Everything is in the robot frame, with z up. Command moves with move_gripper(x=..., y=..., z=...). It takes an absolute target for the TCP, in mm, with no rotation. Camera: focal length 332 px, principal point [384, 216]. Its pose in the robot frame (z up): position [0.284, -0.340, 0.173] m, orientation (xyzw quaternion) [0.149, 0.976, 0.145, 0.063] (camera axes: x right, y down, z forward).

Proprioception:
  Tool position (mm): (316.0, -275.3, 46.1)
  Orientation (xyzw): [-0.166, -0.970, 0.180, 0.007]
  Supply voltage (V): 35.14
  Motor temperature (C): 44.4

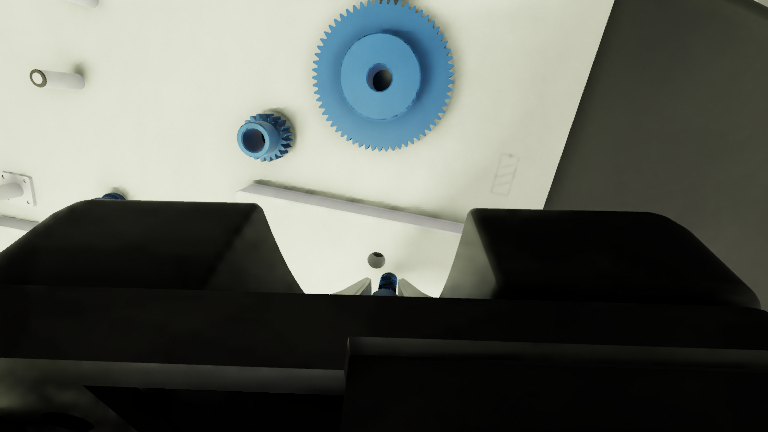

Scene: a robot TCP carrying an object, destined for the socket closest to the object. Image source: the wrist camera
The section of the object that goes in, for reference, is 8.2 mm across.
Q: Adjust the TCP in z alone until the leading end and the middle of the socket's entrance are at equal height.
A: move_gripper(x=316.0, y=-275.3, z=37.4)
